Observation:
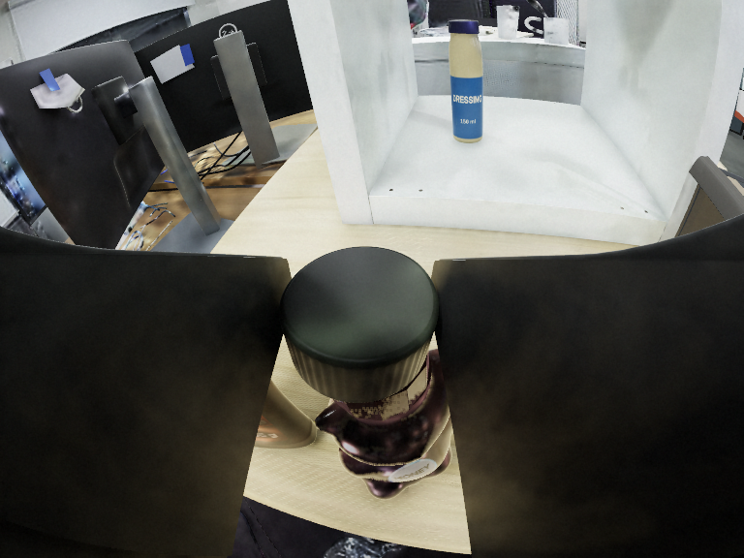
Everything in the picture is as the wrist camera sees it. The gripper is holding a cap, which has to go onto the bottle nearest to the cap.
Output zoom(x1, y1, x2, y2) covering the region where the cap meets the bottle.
zoom(160, 210, 420, 470)
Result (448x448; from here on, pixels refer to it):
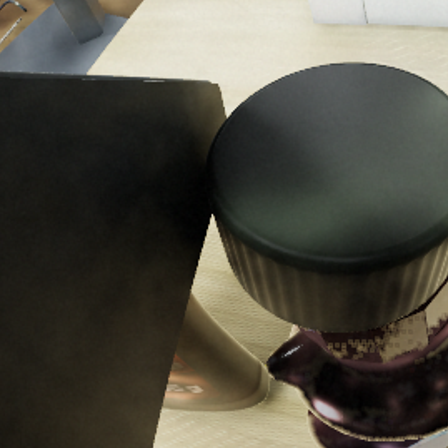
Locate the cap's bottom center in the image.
(342, 222)
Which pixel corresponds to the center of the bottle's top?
(361, 238)
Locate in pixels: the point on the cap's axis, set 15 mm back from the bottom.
(341, 167)
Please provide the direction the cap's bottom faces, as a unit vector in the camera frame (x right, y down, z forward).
[-0.01, 0.66, 0.75]
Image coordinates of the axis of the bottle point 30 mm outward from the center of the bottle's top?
(326, 115)
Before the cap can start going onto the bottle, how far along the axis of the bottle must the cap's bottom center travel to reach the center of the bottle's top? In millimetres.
5.4 mm
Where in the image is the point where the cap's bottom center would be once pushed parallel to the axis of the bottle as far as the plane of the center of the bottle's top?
(348, 239)
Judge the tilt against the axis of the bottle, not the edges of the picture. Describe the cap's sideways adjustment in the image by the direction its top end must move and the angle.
Left, 8°
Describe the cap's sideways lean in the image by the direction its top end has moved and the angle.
Right, 8°
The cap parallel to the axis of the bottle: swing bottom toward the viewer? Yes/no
yes
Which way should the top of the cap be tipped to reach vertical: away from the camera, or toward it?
away
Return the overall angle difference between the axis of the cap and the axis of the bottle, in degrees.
10
